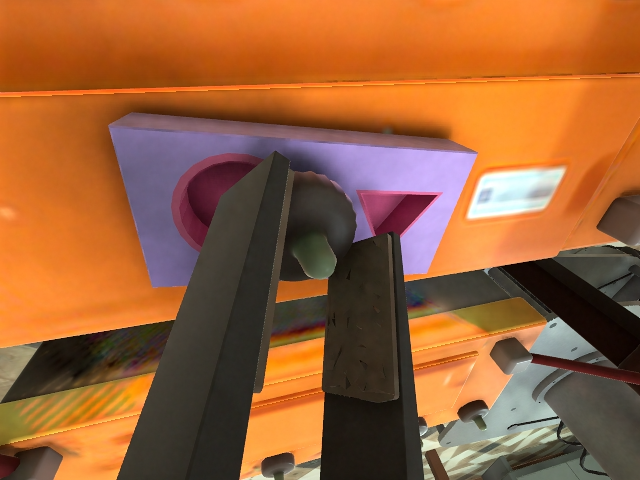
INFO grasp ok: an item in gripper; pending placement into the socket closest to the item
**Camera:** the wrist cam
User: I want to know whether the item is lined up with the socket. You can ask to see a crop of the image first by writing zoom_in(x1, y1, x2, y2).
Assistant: zoom_in(130, 60, 500, 430)
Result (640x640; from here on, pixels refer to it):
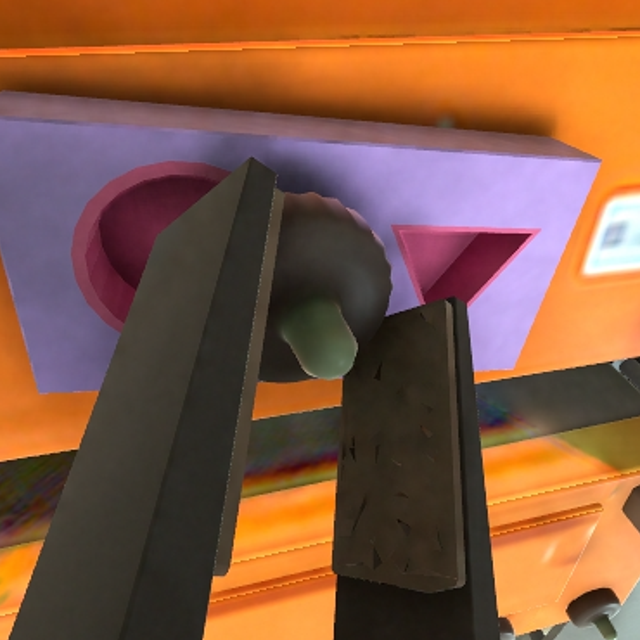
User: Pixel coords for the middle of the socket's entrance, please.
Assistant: [190, 268]
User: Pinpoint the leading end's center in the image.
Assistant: [288, 281]
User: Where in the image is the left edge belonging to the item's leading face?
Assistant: [190, 300]
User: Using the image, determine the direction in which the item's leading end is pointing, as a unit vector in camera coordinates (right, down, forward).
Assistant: [-0.35, -0.55, 0.76]
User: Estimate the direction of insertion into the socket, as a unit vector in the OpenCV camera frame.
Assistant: [-0.21, -0.55, 0.81]
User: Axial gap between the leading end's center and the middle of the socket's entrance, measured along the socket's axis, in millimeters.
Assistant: 11.4 mm
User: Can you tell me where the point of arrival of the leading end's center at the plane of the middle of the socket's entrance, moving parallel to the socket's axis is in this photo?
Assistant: [280, 253]
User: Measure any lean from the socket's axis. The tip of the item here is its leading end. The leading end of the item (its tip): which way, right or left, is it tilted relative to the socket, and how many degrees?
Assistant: Left, 8°
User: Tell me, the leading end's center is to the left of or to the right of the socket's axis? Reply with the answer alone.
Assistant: Right
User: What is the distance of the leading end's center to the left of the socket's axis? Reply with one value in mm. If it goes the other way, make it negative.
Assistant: -18.4
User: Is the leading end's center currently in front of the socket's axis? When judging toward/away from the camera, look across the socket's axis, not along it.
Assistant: Yes
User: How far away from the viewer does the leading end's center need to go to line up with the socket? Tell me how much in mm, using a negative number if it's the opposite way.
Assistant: 1.2
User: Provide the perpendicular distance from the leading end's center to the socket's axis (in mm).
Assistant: 18.4
